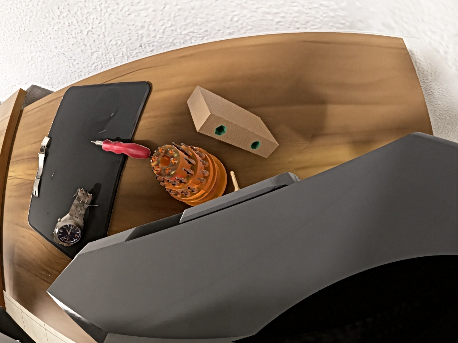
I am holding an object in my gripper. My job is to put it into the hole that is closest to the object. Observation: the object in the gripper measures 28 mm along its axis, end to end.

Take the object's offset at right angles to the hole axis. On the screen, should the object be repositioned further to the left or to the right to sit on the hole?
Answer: It should be repositioned further to the right.

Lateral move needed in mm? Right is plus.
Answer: 4 mm

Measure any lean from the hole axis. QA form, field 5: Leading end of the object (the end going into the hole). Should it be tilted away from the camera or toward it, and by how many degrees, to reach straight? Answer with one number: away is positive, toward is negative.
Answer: 20°

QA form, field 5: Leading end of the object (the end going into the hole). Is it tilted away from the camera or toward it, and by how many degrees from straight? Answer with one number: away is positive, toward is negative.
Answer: -20°

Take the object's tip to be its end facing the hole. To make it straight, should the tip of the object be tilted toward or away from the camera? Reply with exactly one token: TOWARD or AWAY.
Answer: AWAY

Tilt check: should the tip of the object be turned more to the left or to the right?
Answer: left
